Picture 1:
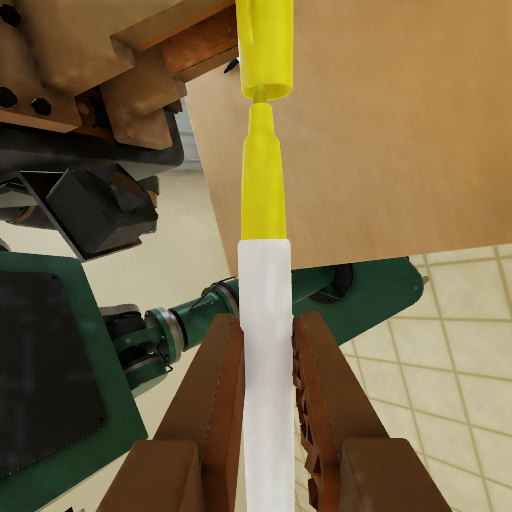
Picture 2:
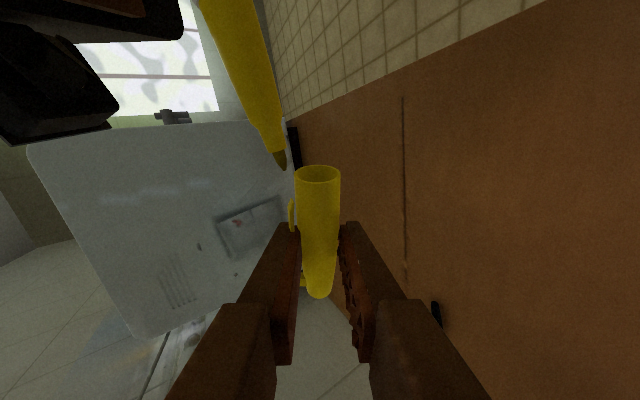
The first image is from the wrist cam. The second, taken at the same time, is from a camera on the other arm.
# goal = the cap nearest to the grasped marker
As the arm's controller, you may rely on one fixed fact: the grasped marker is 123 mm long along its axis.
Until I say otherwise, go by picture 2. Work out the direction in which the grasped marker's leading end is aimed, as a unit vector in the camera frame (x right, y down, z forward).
[0.24, 0.86, 0.46]
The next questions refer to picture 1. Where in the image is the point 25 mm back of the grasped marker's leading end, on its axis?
(262, 192)
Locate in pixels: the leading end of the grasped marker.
(259, 82)
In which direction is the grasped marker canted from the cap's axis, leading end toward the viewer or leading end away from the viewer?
Away
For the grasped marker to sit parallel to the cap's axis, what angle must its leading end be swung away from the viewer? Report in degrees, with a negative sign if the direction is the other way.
-14
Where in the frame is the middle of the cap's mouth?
(266, 92)
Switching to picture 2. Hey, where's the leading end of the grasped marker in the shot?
(284, 170)
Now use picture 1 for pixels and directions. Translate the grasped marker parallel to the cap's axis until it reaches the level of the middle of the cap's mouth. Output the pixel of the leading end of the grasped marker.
(259, 78)
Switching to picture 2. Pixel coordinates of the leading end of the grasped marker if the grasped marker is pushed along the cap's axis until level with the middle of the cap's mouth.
(285, 172)
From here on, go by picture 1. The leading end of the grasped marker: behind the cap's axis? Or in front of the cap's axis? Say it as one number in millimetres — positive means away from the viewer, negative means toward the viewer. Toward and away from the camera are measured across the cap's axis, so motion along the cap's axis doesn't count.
-9.0
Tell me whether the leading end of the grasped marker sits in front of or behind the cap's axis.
In front
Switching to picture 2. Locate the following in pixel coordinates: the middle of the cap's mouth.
(317, 173)
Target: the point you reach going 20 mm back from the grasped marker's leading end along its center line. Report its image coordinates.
(257, 91)
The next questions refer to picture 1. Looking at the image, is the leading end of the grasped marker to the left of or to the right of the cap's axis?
Left
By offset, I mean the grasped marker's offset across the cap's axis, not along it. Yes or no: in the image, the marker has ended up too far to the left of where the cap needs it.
Yes
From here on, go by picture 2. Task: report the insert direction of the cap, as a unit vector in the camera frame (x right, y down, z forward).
[0.01, 0.85, 0.52]
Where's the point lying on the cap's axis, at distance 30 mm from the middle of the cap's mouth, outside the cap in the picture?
(314, 35)
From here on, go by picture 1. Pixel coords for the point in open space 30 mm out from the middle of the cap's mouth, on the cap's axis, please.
(269, 209)
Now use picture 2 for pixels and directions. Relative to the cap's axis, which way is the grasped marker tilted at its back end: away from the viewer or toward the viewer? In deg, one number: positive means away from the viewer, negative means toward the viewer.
+5
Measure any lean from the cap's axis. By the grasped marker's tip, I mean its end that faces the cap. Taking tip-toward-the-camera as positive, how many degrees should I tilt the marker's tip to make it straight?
-5 degrees
